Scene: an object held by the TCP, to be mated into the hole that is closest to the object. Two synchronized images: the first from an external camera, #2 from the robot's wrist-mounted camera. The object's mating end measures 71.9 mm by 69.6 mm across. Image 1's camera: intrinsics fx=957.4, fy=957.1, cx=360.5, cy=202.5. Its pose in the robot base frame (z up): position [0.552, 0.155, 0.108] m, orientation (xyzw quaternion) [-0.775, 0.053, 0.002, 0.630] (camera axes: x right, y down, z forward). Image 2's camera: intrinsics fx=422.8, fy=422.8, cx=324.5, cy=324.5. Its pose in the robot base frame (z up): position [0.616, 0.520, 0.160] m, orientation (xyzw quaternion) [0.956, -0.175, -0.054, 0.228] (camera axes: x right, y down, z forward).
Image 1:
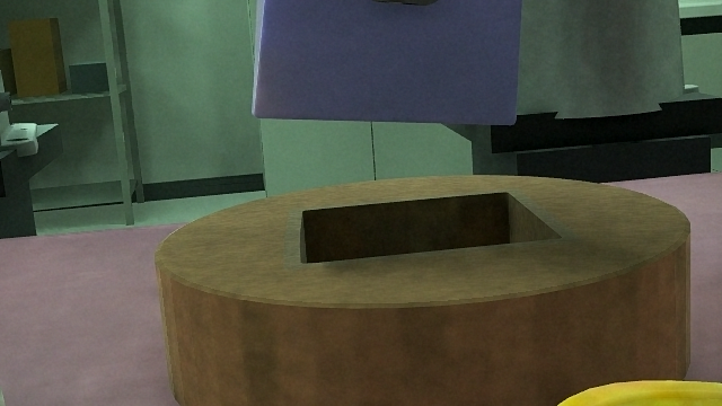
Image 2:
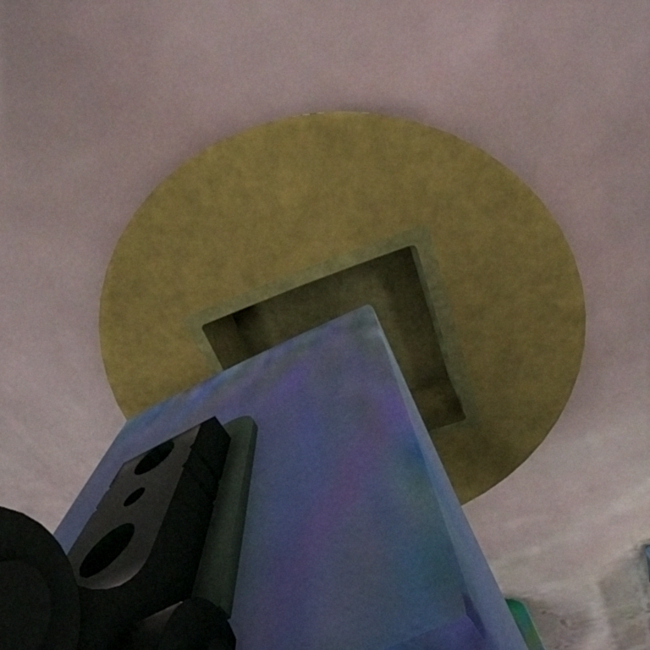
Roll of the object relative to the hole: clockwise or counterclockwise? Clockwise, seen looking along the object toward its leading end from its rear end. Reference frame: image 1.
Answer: counterclockwise
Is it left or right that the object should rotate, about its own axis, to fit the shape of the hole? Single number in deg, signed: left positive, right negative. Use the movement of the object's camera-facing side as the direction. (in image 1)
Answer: 4
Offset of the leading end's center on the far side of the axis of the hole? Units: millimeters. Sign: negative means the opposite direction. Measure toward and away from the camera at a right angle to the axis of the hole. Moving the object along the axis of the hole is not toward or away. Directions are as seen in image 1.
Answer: -3
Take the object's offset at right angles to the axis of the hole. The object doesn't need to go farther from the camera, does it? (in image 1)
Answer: Yes, it does.
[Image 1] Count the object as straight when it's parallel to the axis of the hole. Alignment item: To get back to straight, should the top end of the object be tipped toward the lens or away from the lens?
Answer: The top end should be tipped 6° toward the lens.
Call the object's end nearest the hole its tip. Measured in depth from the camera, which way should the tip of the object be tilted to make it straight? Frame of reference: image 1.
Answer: Away from the camera
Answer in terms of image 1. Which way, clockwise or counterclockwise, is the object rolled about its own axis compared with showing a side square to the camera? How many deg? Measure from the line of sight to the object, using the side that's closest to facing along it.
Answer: counterclockwise, 9°
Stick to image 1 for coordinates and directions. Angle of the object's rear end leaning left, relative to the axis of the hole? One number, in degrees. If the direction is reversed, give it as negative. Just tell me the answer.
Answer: -6
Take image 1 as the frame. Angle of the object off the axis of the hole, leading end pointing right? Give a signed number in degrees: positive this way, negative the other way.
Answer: -6
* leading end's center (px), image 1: (370, 120)
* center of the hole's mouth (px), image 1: (417, 223)
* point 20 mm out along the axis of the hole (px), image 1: (413, 160)
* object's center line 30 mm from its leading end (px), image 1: (373, 19)
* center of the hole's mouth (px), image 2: (338, 376)
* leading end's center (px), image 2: (298, 463)
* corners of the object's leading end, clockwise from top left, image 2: (116, 416), (369, 301), (460, 504), (243, 588)
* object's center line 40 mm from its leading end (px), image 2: (295, 599)
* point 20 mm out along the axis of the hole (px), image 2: (338, 414)
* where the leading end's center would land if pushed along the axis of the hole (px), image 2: (306, 391)
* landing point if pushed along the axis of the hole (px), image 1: (377, 228)
